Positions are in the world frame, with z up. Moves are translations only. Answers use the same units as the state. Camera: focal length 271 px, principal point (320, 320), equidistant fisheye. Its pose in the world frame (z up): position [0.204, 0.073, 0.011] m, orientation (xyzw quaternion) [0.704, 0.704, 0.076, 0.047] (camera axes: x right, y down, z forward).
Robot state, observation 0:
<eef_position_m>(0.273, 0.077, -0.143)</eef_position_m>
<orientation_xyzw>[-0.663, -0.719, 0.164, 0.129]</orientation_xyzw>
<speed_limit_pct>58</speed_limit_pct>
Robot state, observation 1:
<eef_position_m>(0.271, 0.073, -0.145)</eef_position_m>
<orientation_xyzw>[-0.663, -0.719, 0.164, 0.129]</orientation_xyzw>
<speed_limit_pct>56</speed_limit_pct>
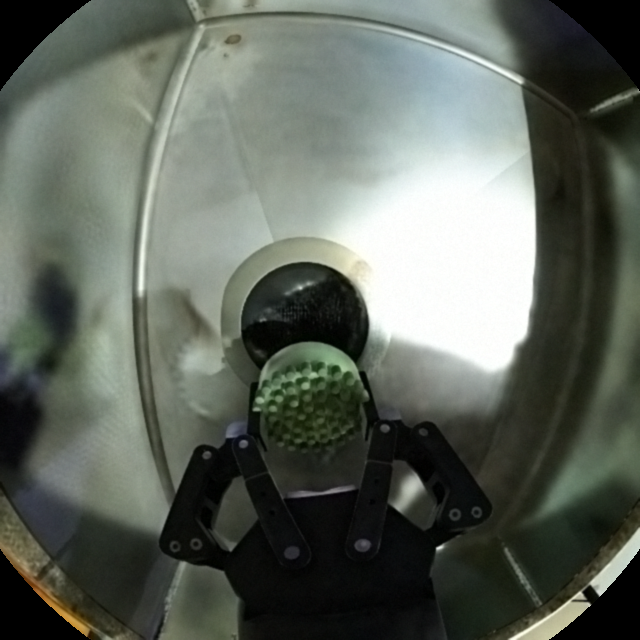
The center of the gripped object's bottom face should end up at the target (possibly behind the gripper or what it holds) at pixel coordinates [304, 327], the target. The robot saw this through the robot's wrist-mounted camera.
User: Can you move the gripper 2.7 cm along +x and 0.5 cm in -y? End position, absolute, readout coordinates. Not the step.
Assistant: (0.298, 0.068, -0.145)

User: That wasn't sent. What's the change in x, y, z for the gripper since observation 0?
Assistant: (-0.002, -0.004, -0.002)

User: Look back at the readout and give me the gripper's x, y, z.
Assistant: (0.271, 0.073, -0.145)

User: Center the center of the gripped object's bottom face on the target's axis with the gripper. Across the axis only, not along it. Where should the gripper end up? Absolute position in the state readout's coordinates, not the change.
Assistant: (0.239, 0.070, -0.145)
